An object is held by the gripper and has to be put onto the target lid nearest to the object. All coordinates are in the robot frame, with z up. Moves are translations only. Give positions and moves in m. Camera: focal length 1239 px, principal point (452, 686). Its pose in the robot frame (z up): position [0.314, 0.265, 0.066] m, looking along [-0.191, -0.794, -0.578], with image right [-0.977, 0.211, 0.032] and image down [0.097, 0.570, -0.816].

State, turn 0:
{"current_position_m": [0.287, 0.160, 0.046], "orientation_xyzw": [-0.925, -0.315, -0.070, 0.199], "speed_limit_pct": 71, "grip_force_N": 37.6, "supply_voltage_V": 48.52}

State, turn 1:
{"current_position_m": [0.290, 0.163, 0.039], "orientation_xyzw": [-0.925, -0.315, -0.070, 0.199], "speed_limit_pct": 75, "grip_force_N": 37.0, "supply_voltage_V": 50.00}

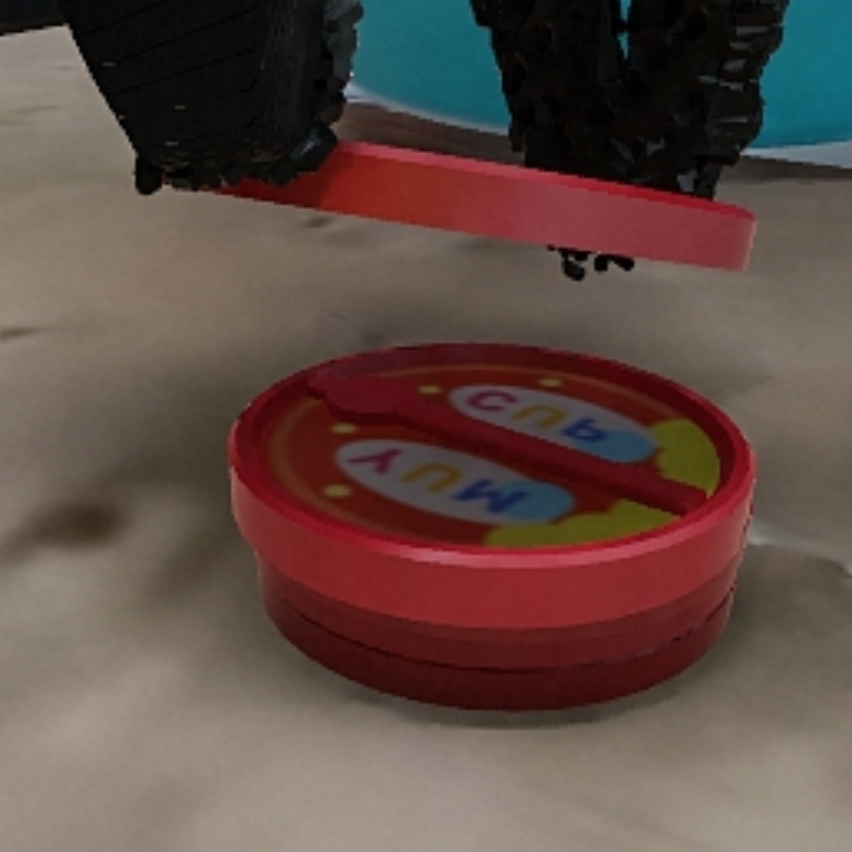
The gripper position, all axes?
[0.290, 0.163, 0.039]
